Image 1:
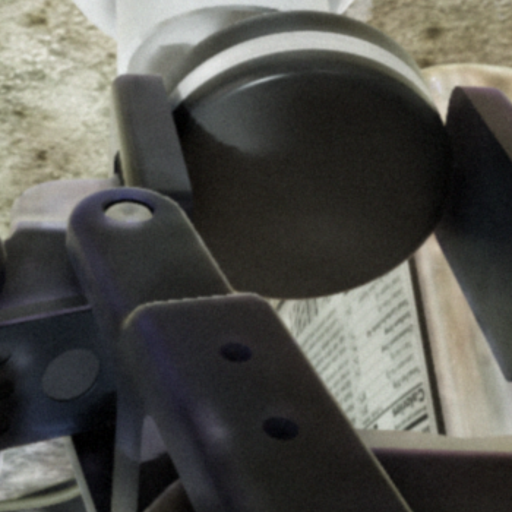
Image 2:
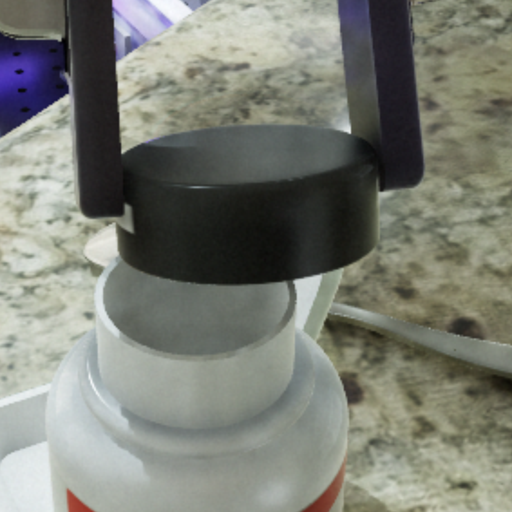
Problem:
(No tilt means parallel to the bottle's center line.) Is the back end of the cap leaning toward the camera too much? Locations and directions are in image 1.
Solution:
Yes
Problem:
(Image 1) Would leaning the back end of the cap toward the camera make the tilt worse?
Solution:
Yes
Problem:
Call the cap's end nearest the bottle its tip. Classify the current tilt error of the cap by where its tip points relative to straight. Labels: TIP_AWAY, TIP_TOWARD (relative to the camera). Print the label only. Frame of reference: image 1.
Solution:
TIP_AWAY
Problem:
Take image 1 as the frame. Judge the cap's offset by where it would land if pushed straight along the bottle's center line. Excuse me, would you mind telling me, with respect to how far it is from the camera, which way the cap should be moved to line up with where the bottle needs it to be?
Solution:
Nearer the camera
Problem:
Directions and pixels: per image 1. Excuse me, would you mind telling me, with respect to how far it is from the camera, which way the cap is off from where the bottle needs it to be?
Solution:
Too far from the camera
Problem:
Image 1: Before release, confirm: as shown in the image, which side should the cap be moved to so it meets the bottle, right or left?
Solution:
Left
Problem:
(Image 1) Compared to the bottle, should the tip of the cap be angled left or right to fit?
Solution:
Right.
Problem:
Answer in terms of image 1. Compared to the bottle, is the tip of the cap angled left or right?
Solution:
Left.
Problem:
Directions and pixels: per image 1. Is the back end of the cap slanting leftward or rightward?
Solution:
It slants rightward.
